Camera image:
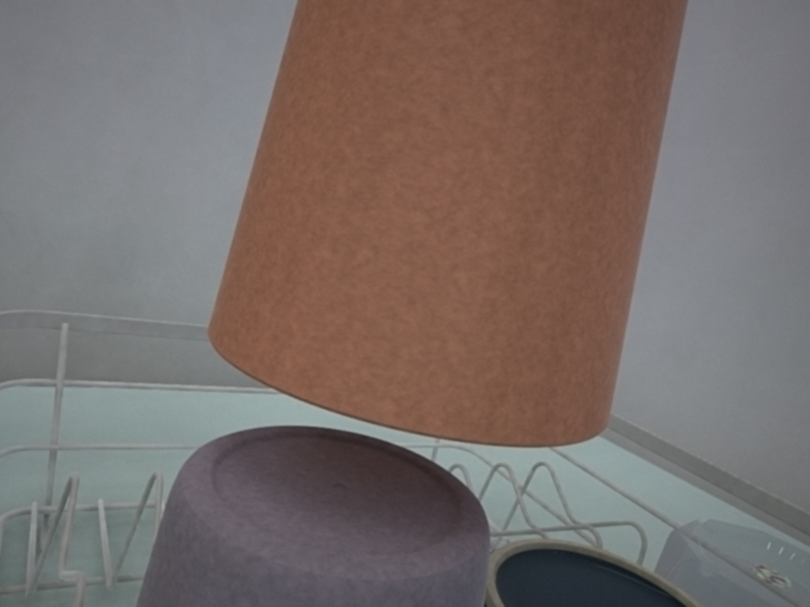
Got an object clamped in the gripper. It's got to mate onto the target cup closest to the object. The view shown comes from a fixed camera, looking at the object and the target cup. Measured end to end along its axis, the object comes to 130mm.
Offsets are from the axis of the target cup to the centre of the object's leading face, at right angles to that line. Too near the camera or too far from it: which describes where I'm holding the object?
Too far from it.
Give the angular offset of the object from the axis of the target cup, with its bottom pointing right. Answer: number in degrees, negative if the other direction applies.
0
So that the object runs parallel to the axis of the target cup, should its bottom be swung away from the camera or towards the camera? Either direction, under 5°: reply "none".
none
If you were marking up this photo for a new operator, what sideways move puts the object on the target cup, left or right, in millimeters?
Left, 8.6 mm
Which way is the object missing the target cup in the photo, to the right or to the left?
It's missing it to the right.
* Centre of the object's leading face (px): (409, 362)
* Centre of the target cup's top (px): (340, 482)
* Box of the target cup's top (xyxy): [180, 422, 489, 575]
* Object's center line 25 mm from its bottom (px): (434, 253)
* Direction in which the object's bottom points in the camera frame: [-0.22, 0.96, 0.15]
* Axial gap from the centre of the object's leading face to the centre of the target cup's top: 21.0 mm
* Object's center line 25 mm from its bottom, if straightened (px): (433, 252)
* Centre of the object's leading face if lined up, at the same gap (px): (362, 379)
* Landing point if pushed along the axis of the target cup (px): (389, 450)
